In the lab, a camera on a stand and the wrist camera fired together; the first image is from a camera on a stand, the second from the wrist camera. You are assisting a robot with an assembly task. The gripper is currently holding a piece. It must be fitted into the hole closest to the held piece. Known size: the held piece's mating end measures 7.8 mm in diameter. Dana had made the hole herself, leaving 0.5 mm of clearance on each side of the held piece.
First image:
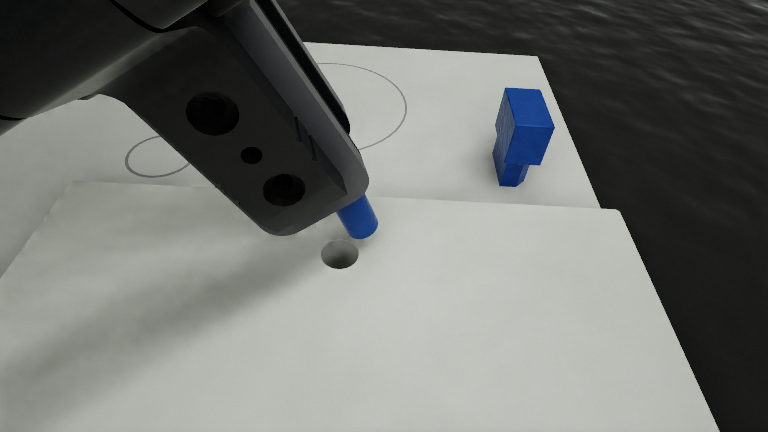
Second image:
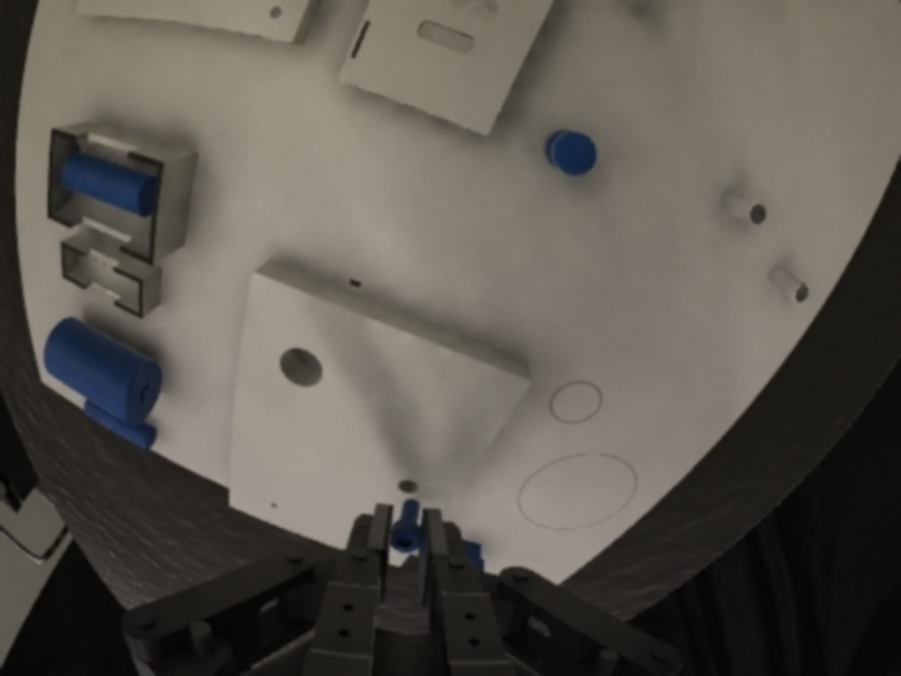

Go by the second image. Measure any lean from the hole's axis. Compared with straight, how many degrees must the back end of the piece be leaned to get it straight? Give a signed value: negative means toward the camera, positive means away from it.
+20°
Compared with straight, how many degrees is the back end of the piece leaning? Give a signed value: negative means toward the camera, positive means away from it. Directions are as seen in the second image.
-20°
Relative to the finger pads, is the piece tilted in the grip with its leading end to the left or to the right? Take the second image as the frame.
right
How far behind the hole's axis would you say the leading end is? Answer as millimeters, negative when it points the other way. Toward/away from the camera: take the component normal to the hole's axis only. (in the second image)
+6
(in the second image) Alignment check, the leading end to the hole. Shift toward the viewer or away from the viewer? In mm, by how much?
6 mm toward
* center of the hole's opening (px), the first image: (339, 253)
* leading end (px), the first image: (363, 226)
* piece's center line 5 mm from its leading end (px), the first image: (356, 214)
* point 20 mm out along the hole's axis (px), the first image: (338, 193)
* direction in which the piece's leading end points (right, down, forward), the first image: [0.27, 0.58, 0.76]
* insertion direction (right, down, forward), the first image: [-0.05, 0.69, 0.73]
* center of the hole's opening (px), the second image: (408, 487)
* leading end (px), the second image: (411, 505)
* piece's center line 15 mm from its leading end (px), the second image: (407, 524)
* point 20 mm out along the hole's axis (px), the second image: (402, 523)
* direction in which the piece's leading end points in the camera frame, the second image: [0.03, -0.18, 0.98]
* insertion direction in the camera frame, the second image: [0.06, -0.50, 0.86]
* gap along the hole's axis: 5 mm
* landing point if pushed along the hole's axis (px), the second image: (413, 496)
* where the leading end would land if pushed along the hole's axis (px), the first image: (362, 241)
